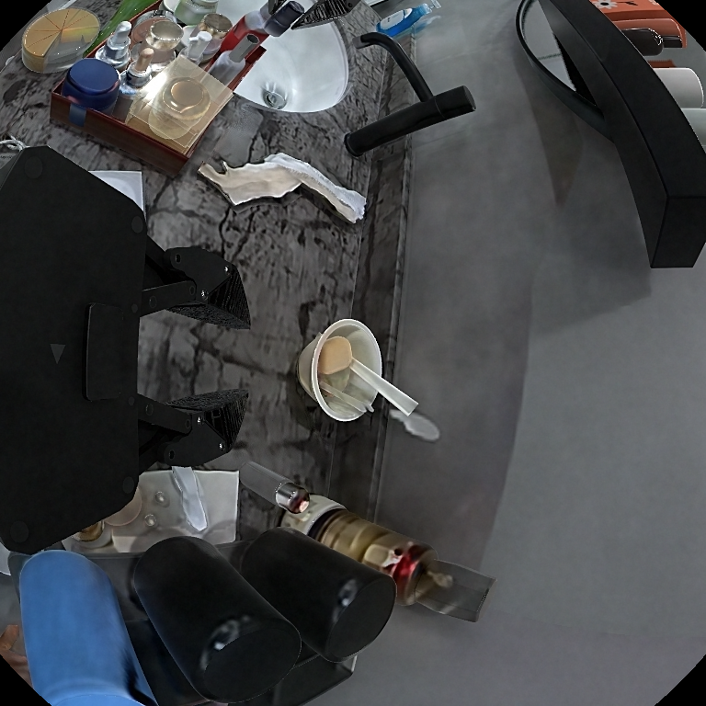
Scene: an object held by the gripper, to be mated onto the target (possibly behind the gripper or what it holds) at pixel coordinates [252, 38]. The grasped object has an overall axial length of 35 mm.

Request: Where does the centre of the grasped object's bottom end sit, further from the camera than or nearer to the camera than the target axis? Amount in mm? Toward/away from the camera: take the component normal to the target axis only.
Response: 1.3 mm nearer
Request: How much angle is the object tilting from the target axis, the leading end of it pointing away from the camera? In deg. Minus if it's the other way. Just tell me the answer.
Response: -1.2
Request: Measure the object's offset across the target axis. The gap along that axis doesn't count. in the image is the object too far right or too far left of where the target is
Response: too far right
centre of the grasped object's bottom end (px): [271, 29]
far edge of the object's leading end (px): [275, 26]
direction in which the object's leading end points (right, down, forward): [-0.74, 0.02, 0.67]
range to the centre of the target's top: 35.4 cm
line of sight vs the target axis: 57.1 deg
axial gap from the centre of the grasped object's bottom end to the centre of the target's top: 21.7 mm
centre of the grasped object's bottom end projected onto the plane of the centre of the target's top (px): [257, 43]
